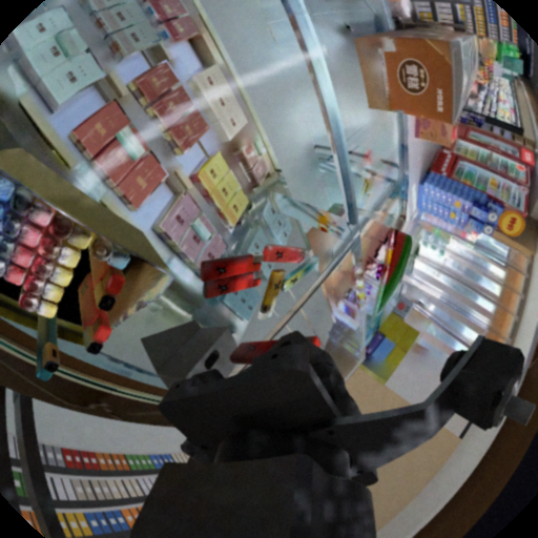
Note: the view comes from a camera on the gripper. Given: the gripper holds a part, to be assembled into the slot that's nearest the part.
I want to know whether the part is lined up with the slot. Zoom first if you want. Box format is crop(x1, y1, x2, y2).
crop(170, 280, 280, 390)
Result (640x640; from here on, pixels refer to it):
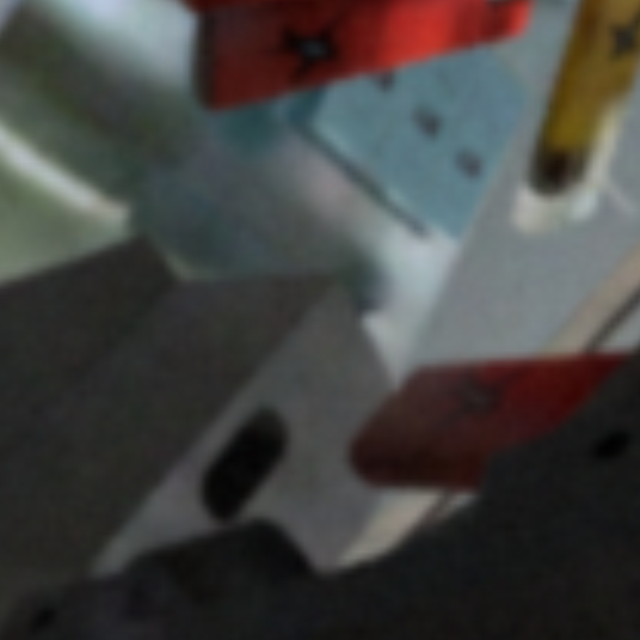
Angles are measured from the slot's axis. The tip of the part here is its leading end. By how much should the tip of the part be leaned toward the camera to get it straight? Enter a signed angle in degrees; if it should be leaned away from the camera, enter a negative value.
14°
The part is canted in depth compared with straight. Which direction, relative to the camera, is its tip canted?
Away from the camera
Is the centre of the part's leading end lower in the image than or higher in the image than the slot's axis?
Higher
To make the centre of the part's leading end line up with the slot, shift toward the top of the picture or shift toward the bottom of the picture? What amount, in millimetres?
7.2 mm down
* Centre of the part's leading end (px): (396, 425)
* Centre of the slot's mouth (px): (245, 463)
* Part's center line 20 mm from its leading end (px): (485, 424)
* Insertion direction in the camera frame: [-0.87, 0.18, 0.46]
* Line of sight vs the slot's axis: 47°
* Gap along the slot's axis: 31.2 mm
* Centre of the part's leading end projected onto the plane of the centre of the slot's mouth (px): (245, 420)
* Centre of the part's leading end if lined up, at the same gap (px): (396, 471)
